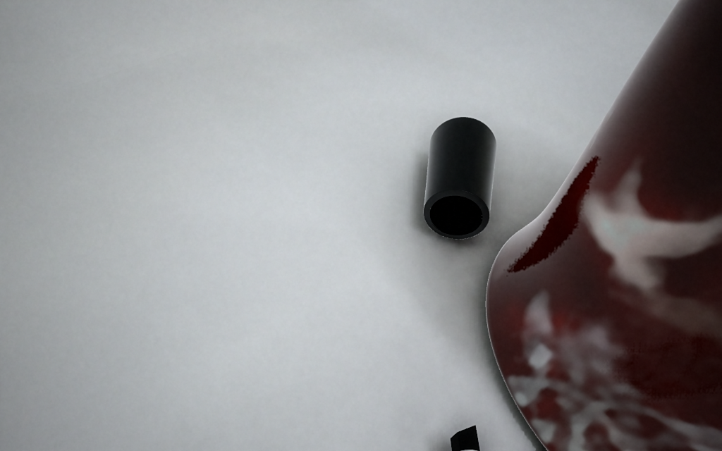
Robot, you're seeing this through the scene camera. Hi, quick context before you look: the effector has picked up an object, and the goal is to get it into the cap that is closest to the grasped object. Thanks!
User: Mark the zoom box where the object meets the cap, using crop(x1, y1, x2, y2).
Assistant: crop(332, 61, 722, 451)
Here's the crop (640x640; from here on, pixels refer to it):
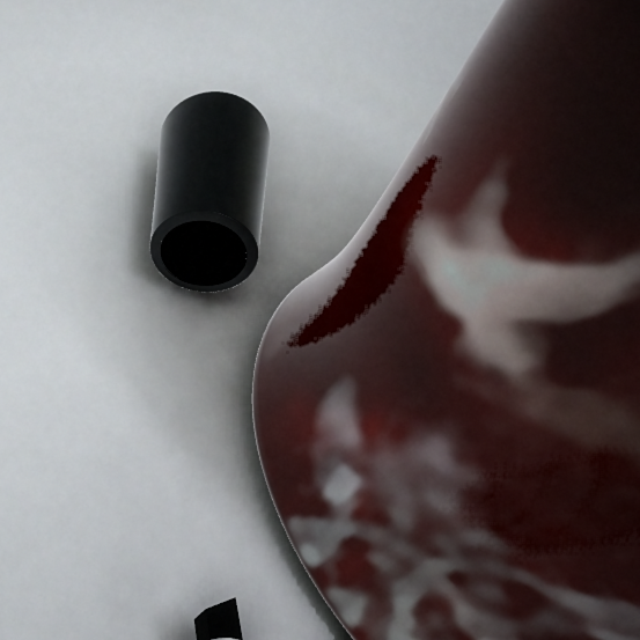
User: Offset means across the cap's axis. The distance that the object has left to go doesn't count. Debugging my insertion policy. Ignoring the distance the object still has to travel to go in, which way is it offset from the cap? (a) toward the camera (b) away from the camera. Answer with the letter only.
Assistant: b
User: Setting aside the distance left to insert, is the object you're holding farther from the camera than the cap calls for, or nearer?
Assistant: Farther
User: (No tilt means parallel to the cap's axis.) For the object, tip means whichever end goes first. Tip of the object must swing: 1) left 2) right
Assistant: 2
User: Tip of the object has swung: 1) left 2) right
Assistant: 1
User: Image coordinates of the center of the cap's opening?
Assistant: [203, 253]
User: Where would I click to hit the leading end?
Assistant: [217, 600]
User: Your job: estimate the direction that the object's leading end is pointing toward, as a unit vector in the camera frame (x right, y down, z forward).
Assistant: [-0.01, -0.69, 0.73]
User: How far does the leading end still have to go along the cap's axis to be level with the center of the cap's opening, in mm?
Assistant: 54.7 mm
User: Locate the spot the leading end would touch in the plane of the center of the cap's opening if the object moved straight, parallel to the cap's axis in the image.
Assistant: [239, 267]
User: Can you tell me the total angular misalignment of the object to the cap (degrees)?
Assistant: 12 degrees
